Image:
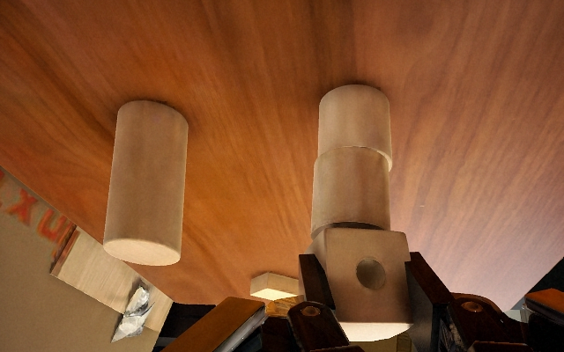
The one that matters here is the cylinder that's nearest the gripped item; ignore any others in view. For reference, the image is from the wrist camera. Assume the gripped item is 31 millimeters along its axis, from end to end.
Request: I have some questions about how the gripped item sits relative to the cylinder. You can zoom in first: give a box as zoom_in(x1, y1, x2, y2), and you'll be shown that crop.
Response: zoom_in(240, 132, 460, 352)
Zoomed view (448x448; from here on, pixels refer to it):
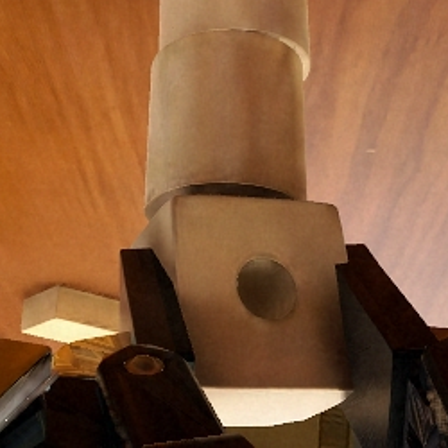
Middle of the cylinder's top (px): [225, 216]
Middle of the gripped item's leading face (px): [225, 228]
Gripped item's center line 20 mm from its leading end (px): [236, 344]
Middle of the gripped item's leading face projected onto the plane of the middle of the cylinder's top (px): [225, 209]
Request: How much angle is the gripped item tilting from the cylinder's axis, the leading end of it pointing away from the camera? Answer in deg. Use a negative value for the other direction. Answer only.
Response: -1
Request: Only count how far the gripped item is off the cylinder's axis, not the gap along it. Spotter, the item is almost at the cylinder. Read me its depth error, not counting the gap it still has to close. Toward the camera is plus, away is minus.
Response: +3 mm
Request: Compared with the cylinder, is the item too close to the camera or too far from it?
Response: Too close
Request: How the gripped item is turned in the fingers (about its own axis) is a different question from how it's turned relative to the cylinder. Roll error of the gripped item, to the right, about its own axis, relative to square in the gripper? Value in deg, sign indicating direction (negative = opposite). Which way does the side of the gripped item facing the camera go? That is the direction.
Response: 12
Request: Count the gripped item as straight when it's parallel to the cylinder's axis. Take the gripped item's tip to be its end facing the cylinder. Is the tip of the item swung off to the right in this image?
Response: No.
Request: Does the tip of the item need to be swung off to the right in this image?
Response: Yes.
